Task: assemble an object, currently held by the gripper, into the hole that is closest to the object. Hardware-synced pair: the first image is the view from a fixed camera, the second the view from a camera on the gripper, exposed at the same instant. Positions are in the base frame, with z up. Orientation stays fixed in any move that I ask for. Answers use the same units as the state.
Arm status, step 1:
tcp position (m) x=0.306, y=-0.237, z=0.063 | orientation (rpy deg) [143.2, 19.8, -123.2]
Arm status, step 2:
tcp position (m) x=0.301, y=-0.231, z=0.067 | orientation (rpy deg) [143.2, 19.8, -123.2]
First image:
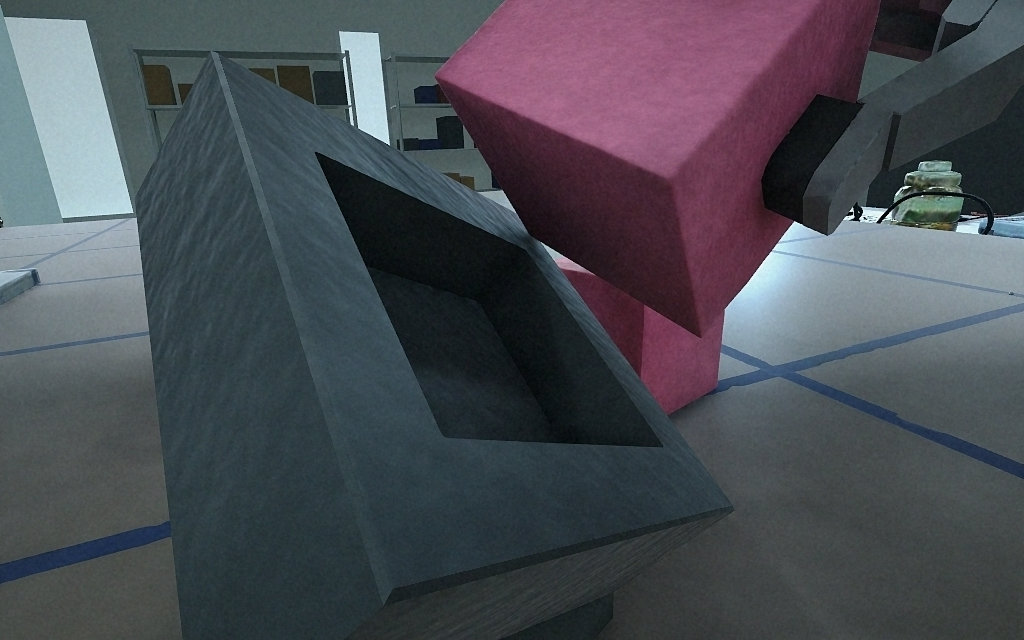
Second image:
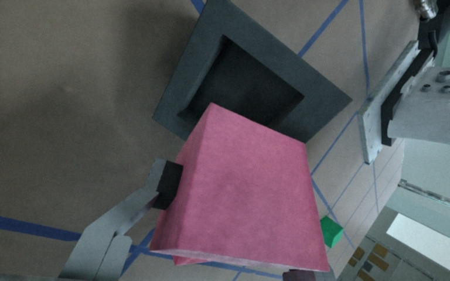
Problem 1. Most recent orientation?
[143.2, 19.8, -123.2]
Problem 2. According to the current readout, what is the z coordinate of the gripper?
0.067
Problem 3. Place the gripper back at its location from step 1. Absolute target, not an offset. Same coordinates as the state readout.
x=0.306, y=-0.237, z=0.063
